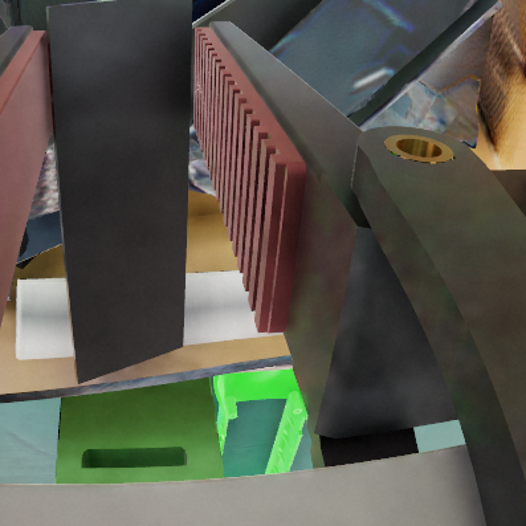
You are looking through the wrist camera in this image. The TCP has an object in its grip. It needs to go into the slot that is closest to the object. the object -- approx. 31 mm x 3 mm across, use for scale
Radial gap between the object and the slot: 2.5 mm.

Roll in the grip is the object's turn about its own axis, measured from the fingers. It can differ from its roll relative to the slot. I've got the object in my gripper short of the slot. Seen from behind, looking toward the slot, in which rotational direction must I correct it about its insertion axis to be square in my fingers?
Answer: Clockwise
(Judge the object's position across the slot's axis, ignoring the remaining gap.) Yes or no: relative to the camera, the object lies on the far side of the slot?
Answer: No
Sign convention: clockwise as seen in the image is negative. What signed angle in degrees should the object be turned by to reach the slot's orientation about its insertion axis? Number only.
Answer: -26
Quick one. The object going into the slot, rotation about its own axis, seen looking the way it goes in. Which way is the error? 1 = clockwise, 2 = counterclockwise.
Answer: 2
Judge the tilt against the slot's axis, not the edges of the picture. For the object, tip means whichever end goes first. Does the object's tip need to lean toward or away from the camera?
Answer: It needs to lean away from the camera.
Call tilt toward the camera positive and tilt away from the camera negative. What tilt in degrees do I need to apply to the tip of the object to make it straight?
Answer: -5°
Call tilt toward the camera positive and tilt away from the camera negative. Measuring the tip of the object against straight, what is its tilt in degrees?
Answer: +5°
